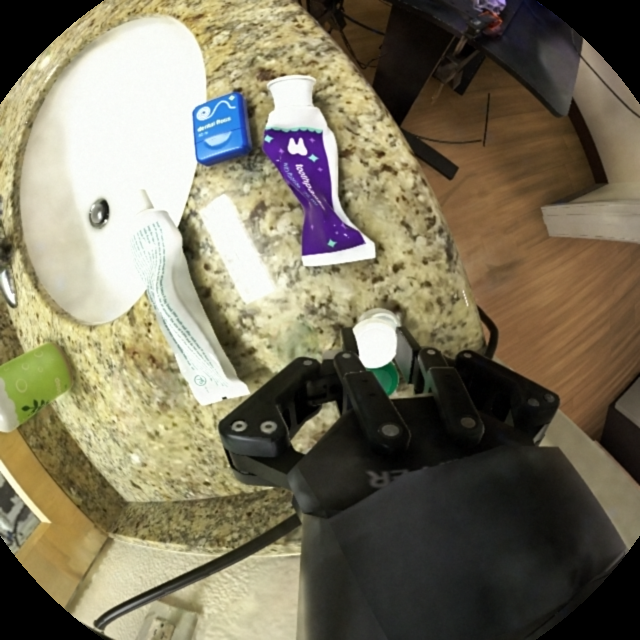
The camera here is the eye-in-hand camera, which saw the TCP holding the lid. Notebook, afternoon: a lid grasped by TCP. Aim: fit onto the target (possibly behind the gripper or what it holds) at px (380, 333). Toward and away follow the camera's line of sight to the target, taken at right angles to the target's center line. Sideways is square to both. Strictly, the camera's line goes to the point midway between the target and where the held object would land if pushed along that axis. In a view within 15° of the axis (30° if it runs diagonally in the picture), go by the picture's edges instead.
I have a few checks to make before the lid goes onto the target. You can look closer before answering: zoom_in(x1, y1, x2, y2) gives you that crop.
zoom_in(320, 290, 420, 390)
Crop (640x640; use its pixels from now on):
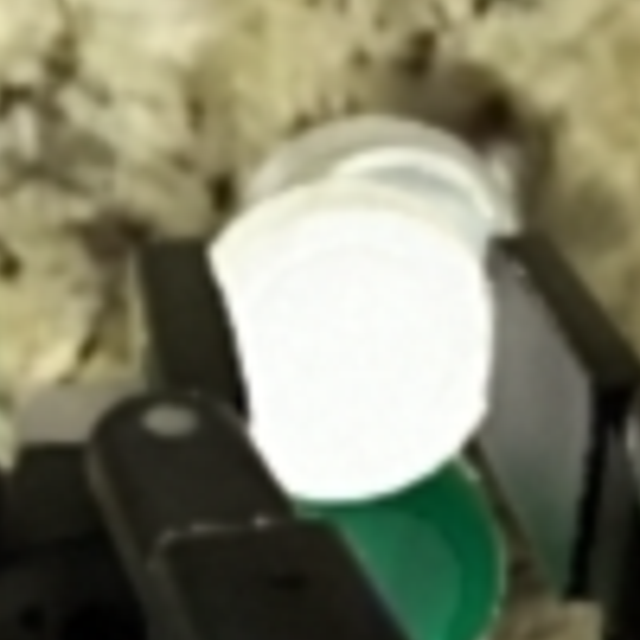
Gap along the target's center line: 7.8 mm
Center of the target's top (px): (384, 277)
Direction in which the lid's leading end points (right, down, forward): [0.02, -0.31, 0.95]
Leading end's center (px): (336, 329)
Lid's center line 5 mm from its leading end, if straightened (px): (343, 347)
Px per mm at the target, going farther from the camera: 8.8
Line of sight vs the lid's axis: 25 degrees
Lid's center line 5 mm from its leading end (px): (345, 349)
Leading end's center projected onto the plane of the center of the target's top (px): (326, 304)
